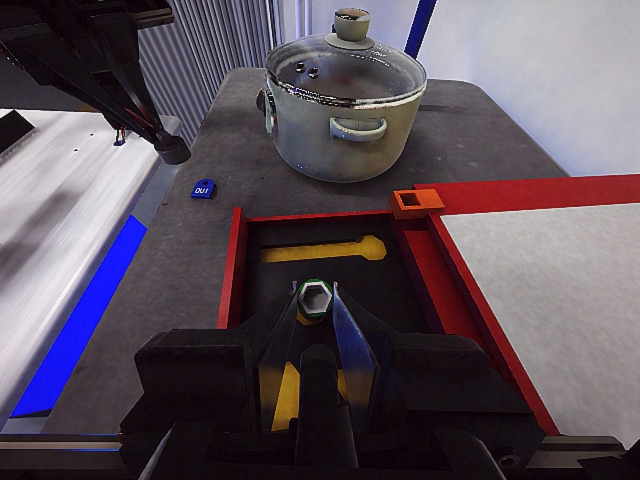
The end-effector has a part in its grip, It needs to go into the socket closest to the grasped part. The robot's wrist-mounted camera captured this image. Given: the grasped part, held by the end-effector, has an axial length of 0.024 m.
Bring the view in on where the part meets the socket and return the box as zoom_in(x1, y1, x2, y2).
zoom_in(260, 260, 360, 360)
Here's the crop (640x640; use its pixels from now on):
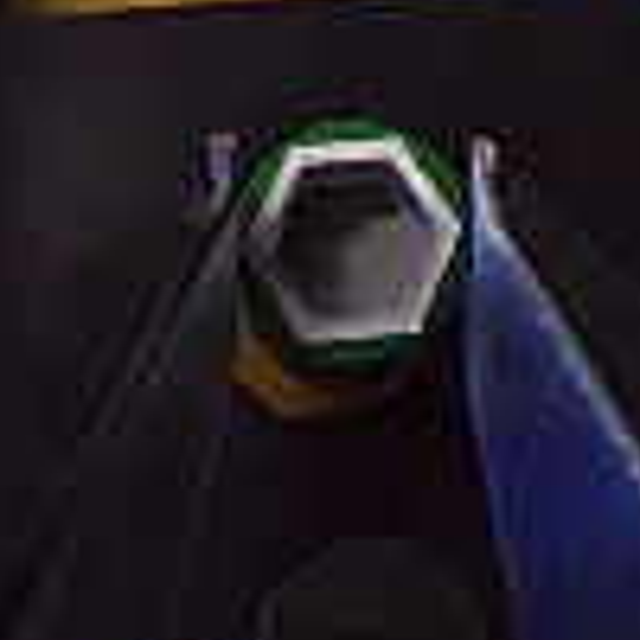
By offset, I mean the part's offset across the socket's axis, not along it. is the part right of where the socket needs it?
yes
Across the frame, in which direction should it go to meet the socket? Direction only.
left
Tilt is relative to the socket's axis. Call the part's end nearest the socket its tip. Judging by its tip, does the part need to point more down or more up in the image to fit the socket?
down
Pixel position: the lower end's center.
(347, 282)
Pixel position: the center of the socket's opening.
(318, 297)
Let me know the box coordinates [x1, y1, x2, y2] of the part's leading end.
[245, 181, 448, 392]
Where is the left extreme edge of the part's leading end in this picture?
(244, 281)
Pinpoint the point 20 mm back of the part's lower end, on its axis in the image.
(351, 245)
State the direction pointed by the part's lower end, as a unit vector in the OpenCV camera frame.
[-0.05, 0.46, 0.89]
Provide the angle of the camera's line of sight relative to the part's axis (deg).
10°
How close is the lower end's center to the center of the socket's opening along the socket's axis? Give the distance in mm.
Can't tell exactly from nearly end-on: roughly 0 to 16 mm. A side view would help.
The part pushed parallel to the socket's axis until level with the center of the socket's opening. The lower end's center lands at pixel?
(345, 298)
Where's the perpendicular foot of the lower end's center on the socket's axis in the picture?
(319, 281)
